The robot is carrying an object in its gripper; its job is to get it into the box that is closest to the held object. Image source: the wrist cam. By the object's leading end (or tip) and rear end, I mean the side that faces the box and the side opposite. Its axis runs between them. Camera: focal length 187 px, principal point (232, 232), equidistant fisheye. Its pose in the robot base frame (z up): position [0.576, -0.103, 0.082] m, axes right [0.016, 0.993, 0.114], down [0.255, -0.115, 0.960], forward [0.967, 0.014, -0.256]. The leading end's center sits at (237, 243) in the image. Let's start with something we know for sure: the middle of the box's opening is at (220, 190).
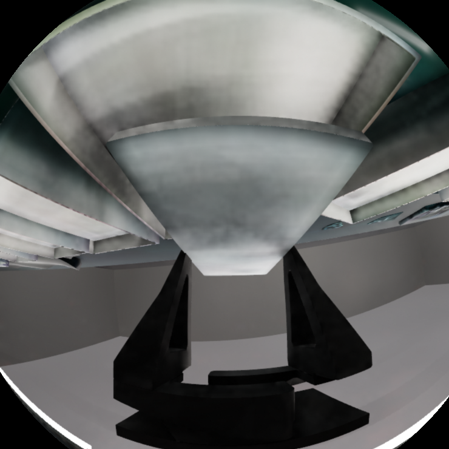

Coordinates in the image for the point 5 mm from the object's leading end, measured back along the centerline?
(237, 252)
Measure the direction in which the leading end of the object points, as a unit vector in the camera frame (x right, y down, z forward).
[-0.02, -0.92, 0.38]
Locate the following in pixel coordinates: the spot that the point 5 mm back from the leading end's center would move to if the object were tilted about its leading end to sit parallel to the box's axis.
(238, 252)
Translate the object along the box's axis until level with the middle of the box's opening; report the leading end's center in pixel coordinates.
(232, 202)
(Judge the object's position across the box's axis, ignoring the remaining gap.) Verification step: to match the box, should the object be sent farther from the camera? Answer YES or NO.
NO
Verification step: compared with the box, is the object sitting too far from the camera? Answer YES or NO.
YES
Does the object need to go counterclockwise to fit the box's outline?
No
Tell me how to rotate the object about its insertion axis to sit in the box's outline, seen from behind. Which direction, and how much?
Clockwise, 3 degrees
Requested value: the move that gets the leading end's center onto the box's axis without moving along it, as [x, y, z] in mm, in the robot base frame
[-17.9, -5.9, 0.0]
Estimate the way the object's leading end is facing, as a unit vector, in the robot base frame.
[0.13, 0.09, -0.99]
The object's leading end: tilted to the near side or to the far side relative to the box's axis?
Far side
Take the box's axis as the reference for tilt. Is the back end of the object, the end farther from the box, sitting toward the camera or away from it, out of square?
Toward the camera
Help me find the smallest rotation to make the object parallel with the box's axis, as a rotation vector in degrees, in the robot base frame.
[-5, 8, 0]
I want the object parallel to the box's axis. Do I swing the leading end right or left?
Left
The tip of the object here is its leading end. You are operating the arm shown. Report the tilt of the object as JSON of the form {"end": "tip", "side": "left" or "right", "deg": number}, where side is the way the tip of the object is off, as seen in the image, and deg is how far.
{"end": "tip", "side": "right", "deg": 5}
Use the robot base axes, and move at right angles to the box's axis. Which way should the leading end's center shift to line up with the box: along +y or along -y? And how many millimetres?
-y, 5.9 mm
